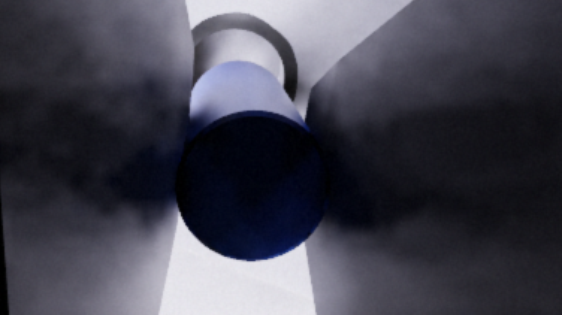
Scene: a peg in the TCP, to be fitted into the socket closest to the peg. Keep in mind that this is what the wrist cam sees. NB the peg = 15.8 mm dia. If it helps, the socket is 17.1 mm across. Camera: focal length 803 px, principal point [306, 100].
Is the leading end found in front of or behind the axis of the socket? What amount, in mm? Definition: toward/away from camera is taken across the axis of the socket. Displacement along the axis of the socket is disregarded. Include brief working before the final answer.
Leading end at [238, 108], socket at [234, 78]
Gap along the axis ≈ 7.6 mm
Pushed straight in, it lands at [236, 94]
Its miss has a component of 16.0 px away from the viewer
Scale that way ≈ 5.63 px/mm
Offset = 16.0 / 5.63 = 2.8 mm
Answer: Behind, 2.8 mm
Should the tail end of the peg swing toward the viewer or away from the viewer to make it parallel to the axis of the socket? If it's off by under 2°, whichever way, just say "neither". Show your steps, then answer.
If it were straight, the peg would be seen about 19° from end-on
It's seen about 10° from end-on
Its tail end leans 19 - 10 = 9° toward the viewer, so its leading end points away from the viewer
Answer: Away
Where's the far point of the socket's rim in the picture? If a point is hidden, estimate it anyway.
[241, 125]
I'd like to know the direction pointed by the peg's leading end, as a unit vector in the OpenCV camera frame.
[-0.12, -0.15, 0.98]
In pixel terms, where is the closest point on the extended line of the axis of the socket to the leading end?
[236, 92]
